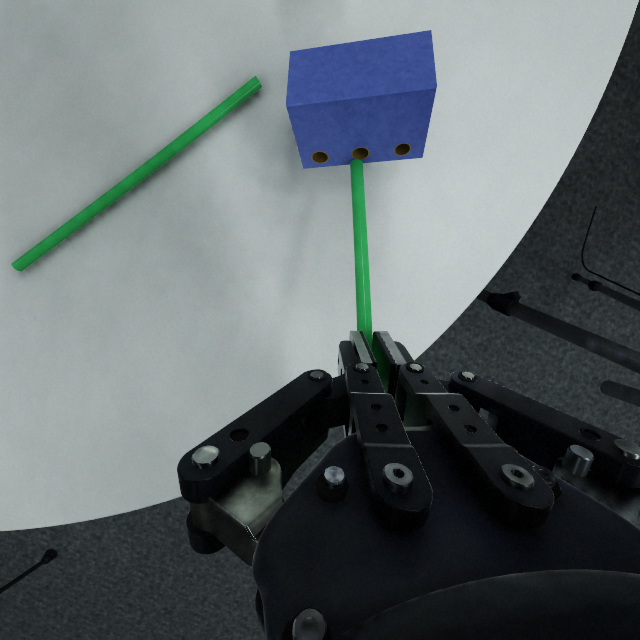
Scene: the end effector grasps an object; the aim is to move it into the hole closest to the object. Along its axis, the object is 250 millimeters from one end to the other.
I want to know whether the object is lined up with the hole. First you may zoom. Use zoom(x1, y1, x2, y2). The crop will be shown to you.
zoom(320, 120, 420, 220)
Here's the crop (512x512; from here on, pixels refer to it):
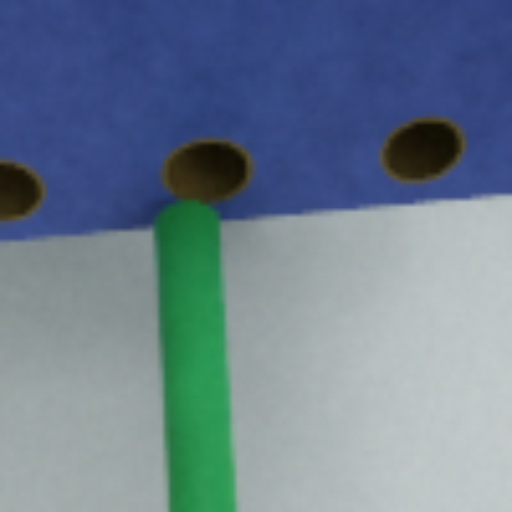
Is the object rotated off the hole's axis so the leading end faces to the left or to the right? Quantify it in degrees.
1° left
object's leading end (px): [186, 225]
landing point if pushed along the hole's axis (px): [186, 209]
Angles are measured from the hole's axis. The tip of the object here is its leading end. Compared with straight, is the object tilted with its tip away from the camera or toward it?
It's tilted with its tip away from the camera.
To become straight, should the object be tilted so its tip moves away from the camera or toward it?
It should be tilted so its tip moves toward the camera.
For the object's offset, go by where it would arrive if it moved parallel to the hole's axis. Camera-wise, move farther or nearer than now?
Nearer
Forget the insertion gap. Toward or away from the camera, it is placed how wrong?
Too far away from the camera
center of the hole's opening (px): [207, 171]
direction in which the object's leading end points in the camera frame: [0.01, -0.94, 0.33]
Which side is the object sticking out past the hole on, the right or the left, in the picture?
left
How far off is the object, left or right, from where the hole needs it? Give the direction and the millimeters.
2.7 mm left
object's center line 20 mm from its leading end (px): [191, 346]
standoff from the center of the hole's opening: 2.5 mm
